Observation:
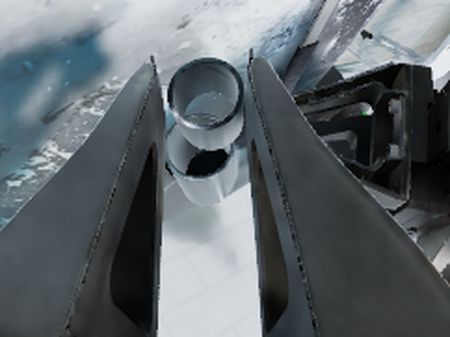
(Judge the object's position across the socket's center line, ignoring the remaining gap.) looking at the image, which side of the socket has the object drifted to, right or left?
right
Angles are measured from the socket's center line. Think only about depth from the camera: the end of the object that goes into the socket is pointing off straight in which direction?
Away from the camera
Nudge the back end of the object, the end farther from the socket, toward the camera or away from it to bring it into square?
Away from it
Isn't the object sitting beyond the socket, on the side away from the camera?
No
